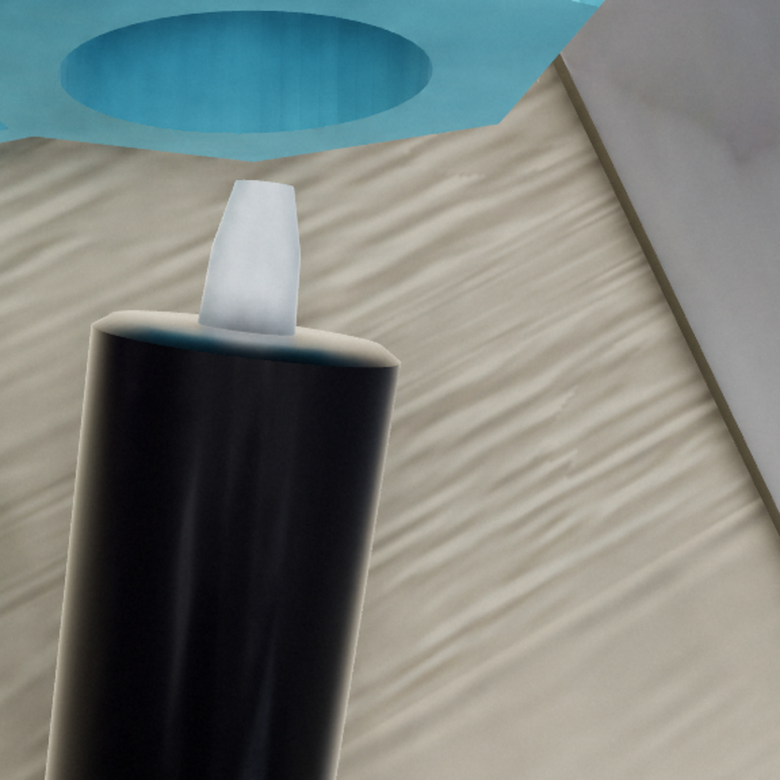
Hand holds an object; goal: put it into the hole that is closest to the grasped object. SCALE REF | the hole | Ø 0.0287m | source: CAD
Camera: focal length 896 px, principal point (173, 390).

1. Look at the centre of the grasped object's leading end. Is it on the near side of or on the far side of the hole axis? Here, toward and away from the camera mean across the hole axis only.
near side

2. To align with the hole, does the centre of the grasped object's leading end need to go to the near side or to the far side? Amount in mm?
far side, 2.7 mm

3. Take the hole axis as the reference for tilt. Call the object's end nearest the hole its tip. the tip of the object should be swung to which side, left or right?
left

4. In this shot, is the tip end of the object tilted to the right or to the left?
It's tilted to the right.

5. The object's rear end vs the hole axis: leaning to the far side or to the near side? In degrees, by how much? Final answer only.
far side, 7.2°

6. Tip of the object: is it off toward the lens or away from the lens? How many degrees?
Toward the lens, 7.2°

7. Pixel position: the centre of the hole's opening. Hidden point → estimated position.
(242, 84)

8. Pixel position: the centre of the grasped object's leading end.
(264, 183)

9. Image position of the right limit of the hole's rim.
(429, 81)

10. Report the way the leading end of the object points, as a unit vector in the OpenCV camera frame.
[0.11, -0.98, -0.15]

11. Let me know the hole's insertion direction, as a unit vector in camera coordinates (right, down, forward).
[0.01, -1.00, -0.02]

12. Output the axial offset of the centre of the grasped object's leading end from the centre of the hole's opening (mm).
8.4 mm

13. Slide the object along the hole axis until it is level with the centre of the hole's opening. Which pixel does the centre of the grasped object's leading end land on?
(266, 72)
